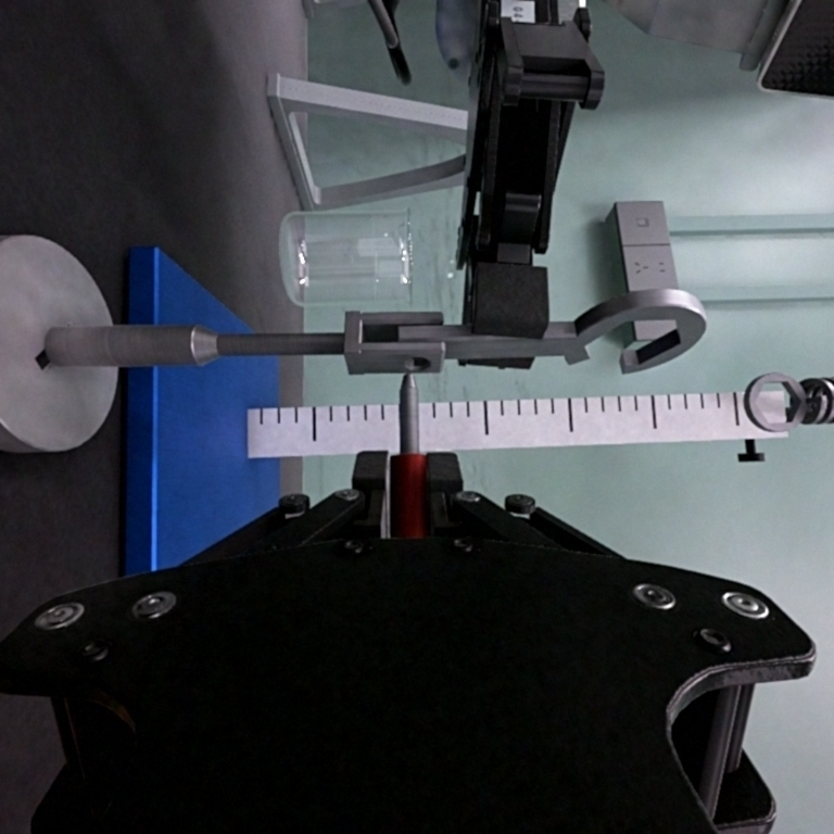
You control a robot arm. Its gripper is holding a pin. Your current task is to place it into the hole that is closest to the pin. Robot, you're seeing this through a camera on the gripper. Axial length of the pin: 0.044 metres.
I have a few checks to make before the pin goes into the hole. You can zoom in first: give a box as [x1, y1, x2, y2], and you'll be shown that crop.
[350, 310, 510, 470]
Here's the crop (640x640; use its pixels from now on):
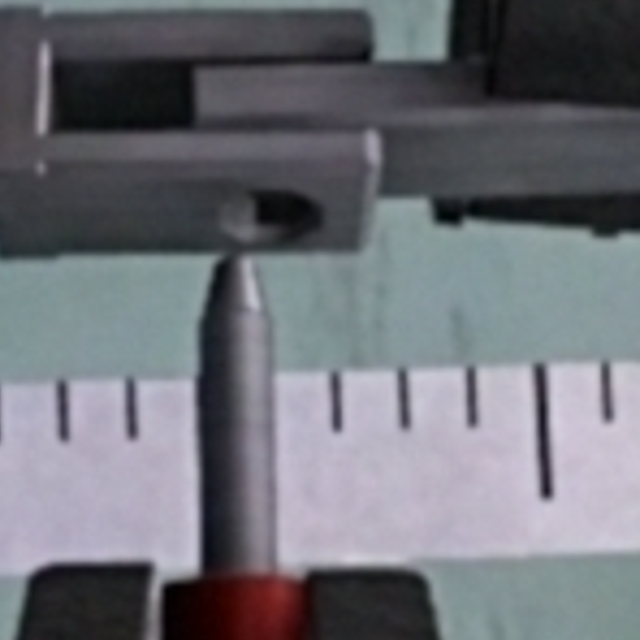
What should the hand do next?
Swing the pin's back end 10° nearer to the camera, pivoting on its leading end. Shift the pin 3 mm to the right. Then push it straight in.
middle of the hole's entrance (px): [271, 216]
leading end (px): [234, 259]
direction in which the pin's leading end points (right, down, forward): [-0.02, -0.97, 0.24]
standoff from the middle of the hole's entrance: 3 mm
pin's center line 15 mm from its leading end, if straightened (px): [237, 469]
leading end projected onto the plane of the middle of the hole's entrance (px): [234, 215]
